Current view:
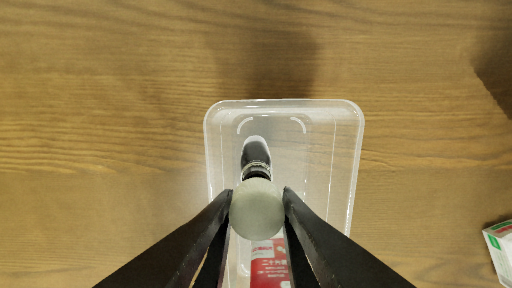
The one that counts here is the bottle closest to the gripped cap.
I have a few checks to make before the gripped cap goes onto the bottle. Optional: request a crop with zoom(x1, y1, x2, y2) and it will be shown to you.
zoom(180, 140, 290, 250)
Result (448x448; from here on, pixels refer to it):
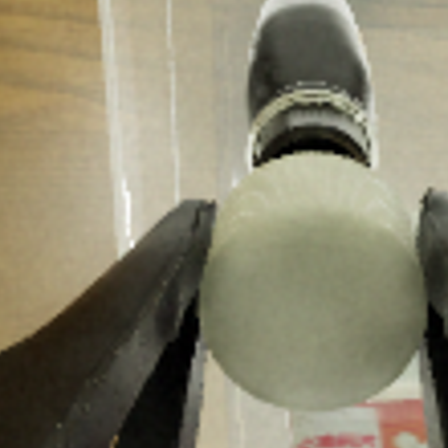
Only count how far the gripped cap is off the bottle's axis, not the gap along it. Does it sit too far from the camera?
No.
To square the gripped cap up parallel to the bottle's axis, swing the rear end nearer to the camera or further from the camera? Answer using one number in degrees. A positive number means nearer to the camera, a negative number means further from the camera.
-2
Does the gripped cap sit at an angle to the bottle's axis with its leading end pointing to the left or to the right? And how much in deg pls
1° right
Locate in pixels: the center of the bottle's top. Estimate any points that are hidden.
(313, 181)
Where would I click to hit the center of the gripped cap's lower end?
(313, 246)
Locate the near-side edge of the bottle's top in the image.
(311, 124)
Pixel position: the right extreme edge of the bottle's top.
(373, 180)
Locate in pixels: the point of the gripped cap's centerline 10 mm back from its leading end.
(313, 288)
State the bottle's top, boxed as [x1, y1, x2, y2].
[252, 124, 373, 236]
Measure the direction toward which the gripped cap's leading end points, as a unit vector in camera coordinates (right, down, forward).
[0.01, -0.19, 0.98]
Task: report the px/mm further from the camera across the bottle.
4.6
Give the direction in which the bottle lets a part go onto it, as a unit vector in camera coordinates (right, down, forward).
[0.00, -0.21, 0.98]
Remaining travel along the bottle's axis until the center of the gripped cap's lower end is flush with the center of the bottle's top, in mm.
33 mm
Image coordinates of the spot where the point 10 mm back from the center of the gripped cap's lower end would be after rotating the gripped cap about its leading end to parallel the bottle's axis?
(314, 289)
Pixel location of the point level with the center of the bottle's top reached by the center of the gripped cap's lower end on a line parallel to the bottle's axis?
(311, 151)
